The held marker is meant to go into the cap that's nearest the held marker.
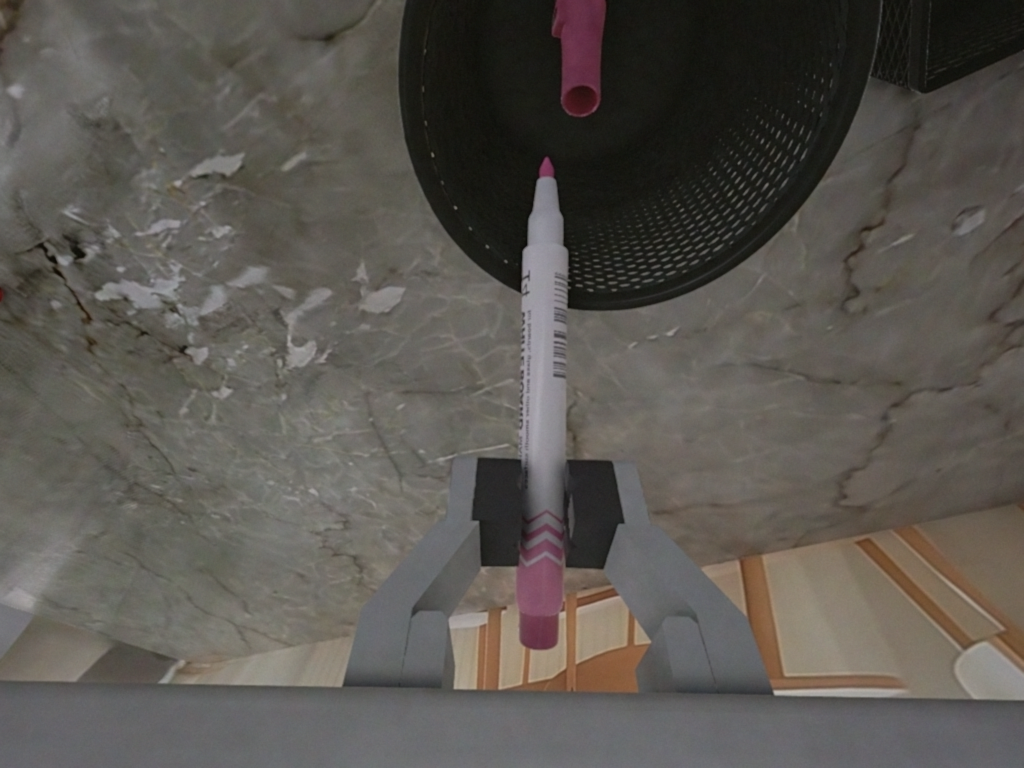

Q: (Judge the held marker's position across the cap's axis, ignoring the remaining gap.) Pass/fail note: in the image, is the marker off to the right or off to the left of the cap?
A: Off to the left

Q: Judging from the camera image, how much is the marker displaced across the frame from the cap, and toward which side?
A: 8.5 mm toward the left

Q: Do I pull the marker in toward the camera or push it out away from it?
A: Push it out away from the camera, 7.9 mm.

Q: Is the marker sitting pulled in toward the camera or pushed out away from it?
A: Pulled in toward the camera, 7.9 mm.

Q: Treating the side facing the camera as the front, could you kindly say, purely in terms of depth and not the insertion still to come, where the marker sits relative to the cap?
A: In front of it

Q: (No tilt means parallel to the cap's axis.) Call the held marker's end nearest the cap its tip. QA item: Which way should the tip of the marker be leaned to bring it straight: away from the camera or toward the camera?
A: The tip should be leaned 11.4° away from the camera.

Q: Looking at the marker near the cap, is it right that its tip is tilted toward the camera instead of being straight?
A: Yes
